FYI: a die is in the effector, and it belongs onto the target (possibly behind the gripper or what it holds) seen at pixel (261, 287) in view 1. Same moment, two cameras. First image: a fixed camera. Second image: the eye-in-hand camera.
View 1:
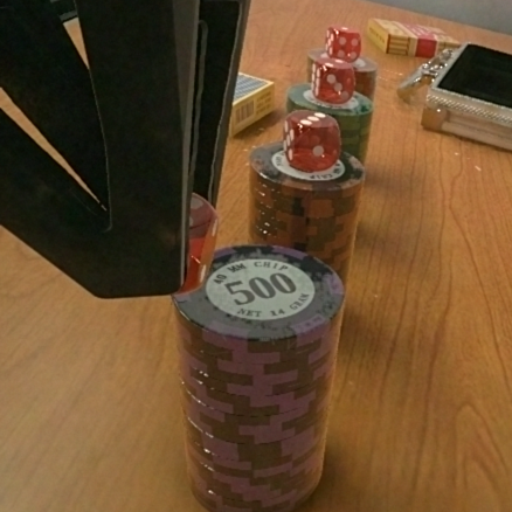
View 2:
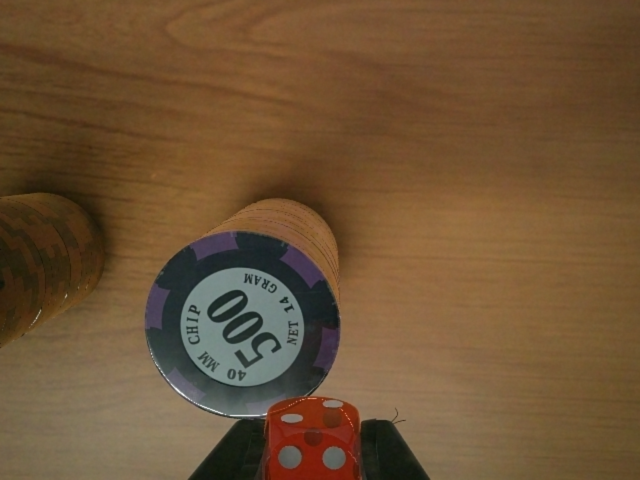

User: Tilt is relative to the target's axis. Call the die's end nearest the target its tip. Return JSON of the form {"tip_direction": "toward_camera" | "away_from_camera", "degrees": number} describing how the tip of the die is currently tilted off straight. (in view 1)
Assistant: {"tip_direction": "away_from_camera", "degrees": 2.2}
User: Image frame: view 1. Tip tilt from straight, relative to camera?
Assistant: 2.2° away from the camera.
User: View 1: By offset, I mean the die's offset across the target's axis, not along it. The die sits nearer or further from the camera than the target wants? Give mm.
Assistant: Nearer, 10.4 mm.
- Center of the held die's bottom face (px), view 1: (165, 272)
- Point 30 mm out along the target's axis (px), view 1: (265, 174)
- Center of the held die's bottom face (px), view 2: (313, 436)
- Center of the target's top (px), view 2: (242, 328)
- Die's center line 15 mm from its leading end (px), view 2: (311, 476)
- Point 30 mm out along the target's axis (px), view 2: (209, 394)
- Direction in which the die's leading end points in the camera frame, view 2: [0.00, -0.05, 1.00]
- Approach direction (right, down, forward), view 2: [0.02, -0.16, 0.99]
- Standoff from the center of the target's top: 1.17 cm
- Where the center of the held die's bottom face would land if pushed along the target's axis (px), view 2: (315, 407)
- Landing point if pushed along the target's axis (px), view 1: (169, 316)
